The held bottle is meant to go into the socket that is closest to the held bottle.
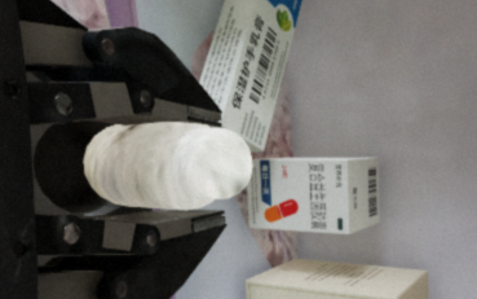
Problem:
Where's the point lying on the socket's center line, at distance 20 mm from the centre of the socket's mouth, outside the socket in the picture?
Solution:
[130, 165]
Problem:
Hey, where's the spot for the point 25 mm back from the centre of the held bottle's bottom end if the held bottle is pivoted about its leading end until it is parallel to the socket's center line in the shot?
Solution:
[173, 165]
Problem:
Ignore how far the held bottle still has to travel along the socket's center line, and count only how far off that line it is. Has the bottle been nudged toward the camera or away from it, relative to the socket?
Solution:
Away from it
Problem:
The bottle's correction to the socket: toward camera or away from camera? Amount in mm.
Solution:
Toward camera, 10 mm.
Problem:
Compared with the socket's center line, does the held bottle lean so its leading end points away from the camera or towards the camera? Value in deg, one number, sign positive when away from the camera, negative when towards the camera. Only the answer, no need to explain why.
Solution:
+5
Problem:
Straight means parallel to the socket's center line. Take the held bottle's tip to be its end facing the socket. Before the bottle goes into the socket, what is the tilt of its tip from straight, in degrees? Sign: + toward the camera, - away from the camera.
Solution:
-5°
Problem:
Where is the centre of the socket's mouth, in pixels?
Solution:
[93, 165]
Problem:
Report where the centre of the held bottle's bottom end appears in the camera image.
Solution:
[126, 165]
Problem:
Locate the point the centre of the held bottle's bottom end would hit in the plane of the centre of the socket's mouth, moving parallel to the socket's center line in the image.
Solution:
[120, 165]
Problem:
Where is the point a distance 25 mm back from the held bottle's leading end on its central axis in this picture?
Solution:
[167, 164]
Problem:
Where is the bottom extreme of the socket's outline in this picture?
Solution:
[95, 216]
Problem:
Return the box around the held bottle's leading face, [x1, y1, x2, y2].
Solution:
[81, 125, 165, 204]
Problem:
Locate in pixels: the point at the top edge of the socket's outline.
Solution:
[90, 114]
